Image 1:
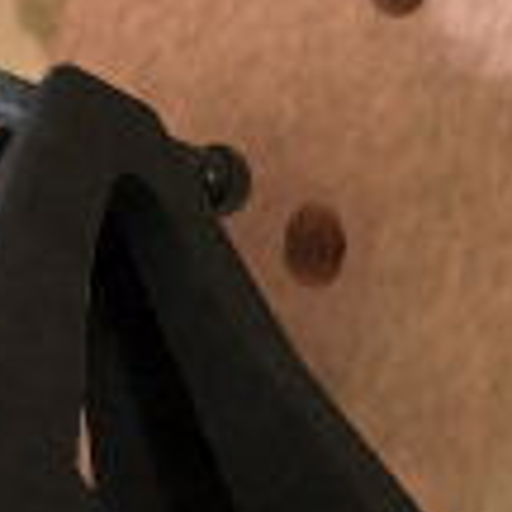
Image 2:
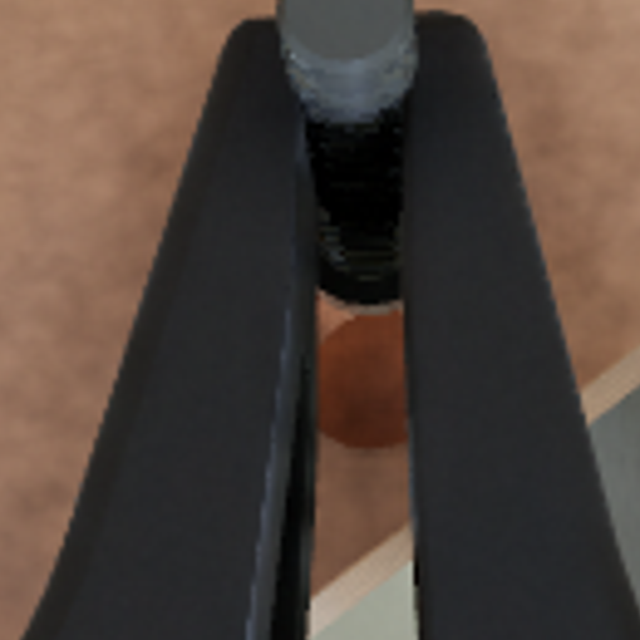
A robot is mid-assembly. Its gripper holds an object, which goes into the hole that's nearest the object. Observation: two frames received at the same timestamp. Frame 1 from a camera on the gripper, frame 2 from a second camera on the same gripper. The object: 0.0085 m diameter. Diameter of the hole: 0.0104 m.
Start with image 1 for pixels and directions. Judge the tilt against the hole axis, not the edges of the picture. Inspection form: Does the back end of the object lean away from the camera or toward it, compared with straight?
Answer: The back end leans 2° away from the camera.
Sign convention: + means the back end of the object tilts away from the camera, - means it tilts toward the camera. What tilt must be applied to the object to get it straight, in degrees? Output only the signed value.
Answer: -2
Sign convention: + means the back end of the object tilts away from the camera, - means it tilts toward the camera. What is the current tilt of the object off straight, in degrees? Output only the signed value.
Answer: +2
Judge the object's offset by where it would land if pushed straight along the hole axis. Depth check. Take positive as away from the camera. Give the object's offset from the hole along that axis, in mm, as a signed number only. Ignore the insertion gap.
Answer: +2.7
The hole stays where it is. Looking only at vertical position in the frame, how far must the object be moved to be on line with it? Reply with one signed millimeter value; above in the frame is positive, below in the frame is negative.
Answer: -4.8 mm
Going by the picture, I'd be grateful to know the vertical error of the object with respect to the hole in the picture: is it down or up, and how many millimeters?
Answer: Up, 4.8 mm
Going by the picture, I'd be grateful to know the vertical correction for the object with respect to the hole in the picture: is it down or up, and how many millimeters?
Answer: Down, 4.8 mm
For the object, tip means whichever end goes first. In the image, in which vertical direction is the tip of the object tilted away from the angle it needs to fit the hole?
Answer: Down
